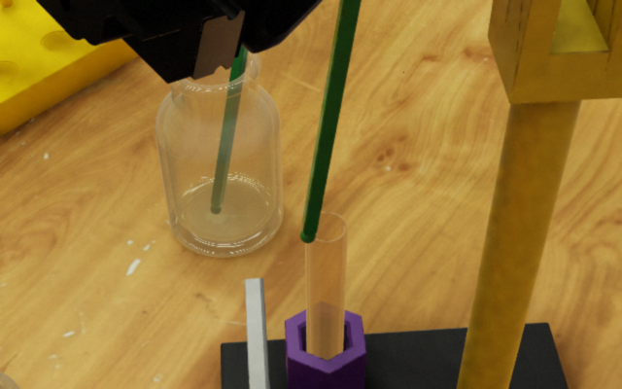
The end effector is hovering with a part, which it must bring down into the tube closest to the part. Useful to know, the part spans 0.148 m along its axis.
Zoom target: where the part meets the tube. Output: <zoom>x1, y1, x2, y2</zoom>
<zoom>250, 150, 400, 300</zoom>
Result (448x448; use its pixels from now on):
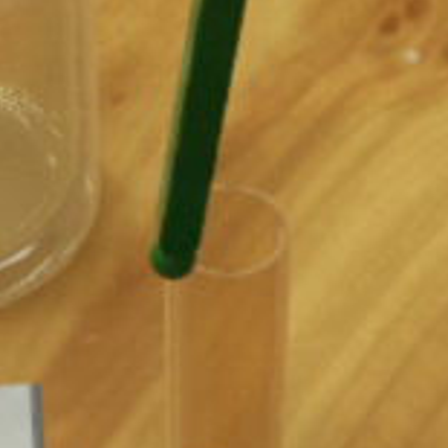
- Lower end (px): (170, 270)
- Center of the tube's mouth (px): (228, 230)
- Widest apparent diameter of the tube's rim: 108 px
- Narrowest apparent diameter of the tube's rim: 80 px
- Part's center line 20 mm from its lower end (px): (194, 136)
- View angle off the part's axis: 38 deg
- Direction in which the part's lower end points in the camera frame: [-0.11, 0.64, 0.76]
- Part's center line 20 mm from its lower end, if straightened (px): (169, 124)
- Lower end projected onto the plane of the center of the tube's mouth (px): (170, 284)
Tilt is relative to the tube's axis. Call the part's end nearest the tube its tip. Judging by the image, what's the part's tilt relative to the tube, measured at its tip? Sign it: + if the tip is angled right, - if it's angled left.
-6°
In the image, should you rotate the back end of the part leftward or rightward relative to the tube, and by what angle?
Leftward, 6°
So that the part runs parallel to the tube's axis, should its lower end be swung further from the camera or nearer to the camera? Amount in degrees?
4 deg nearer
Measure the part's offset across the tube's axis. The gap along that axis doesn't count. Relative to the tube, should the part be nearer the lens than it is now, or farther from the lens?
Farther
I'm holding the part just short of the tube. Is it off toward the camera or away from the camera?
It's off toward the camera.
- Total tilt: 8 deg
